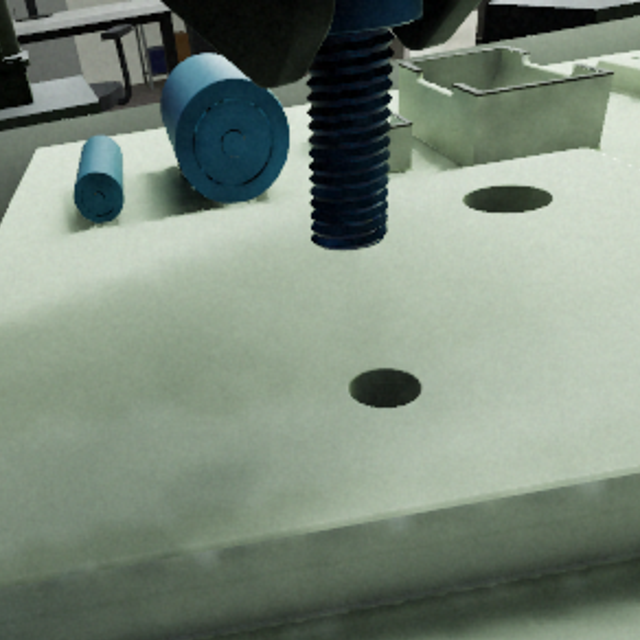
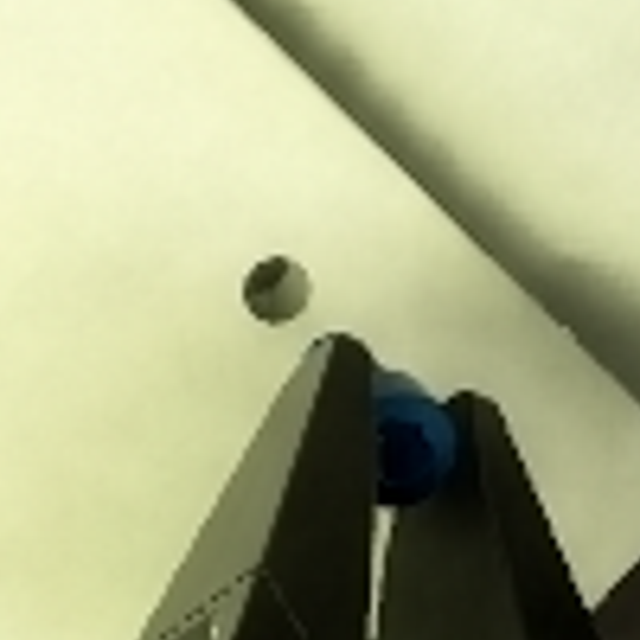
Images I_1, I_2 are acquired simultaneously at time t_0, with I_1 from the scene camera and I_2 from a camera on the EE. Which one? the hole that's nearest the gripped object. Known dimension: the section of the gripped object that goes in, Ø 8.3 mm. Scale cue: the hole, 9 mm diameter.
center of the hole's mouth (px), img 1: (384, 387)
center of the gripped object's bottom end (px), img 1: (348, 238)
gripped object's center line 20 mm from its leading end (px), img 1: (349, 27)
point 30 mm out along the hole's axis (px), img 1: (389, 138)
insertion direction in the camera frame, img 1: [0.12, 0.79, 0.60]
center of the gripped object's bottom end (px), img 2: (334, 363)
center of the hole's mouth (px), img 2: (278, 290)
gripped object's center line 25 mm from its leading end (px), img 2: (389, 441)
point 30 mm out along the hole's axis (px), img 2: (333, 366)
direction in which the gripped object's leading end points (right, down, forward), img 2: [-0.26, -0.38, 0.89]
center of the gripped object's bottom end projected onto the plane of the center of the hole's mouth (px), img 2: (297, 314)
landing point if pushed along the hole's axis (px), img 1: (351, 389)
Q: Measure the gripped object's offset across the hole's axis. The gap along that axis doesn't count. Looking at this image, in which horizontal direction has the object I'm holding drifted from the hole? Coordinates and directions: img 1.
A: To the left.
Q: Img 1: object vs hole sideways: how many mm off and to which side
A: 4 mm, left
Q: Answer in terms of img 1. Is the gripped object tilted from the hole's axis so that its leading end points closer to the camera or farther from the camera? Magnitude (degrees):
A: closer, 1 degree
